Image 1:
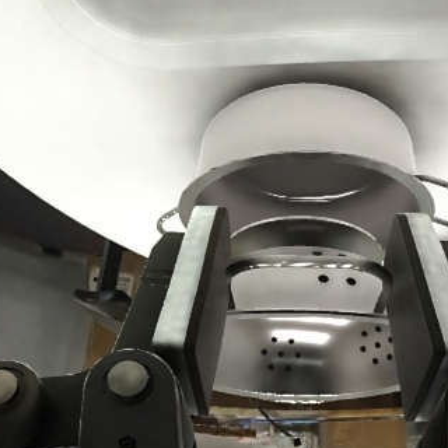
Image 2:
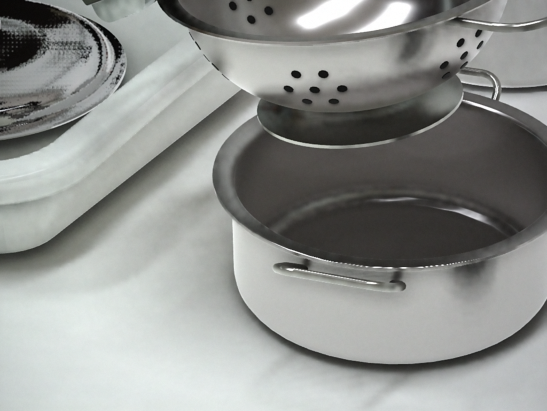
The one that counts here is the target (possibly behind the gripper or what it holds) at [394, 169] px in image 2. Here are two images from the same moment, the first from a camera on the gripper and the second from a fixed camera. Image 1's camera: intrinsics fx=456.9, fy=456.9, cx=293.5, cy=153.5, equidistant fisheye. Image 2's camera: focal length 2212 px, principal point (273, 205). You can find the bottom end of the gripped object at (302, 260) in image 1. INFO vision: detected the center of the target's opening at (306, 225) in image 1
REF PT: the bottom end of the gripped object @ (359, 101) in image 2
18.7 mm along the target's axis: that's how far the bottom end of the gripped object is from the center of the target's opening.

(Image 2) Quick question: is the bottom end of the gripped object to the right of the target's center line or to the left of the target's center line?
Left

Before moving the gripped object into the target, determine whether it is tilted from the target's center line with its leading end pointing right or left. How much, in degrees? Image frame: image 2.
6° right

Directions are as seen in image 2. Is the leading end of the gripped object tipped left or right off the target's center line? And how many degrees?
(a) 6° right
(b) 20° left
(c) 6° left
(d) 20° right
a

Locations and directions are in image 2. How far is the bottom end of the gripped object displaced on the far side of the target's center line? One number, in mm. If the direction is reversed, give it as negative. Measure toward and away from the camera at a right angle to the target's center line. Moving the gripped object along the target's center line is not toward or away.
4.2

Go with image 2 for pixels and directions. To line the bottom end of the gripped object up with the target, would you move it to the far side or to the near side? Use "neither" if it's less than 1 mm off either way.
Near side

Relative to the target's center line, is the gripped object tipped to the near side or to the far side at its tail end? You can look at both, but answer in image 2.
Far side

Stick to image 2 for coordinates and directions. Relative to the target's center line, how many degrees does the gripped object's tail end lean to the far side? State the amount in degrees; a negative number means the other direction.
3
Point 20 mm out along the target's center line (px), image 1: (305, 273)
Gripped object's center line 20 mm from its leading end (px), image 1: (301, 312)
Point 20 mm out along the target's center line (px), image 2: (395, 105)
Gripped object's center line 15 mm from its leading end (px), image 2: (354, 51)
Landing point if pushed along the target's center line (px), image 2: (359, 161)
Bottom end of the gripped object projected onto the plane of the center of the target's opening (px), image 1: (303, 213)
